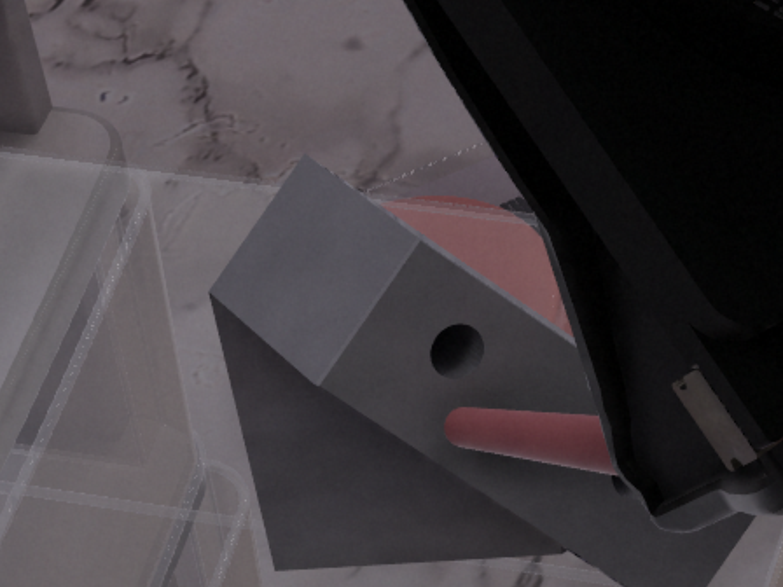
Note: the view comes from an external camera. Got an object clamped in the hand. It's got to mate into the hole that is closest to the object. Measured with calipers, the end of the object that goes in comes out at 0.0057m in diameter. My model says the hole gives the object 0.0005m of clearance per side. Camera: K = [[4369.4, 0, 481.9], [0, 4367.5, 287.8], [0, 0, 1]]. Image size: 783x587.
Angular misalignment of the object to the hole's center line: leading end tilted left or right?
left
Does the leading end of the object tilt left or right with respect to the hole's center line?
left
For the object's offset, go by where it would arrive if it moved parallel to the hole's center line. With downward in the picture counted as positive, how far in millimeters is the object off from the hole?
+8.2 mm
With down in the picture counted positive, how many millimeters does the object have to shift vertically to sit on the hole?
-8.2 mm
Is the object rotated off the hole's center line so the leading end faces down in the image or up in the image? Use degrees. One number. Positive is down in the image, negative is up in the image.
14
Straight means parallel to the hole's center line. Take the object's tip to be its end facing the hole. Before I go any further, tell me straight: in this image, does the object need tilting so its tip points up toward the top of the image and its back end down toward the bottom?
Yes
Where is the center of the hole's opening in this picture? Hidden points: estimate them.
(457, 351)
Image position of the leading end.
(459, 426)
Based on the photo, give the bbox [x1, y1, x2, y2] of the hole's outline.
[430, 324, 483, 378]
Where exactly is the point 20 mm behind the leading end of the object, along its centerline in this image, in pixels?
(540, 436)
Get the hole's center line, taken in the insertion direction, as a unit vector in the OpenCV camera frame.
[-0.37, -0.27, 0.89]
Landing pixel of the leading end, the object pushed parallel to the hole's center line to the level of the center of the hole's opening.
(449, 418)
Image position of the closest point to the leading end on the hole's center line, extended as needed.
(466, 358)
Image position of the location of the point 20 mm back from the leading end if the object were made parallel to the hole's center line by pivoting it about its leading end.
(523, 480)
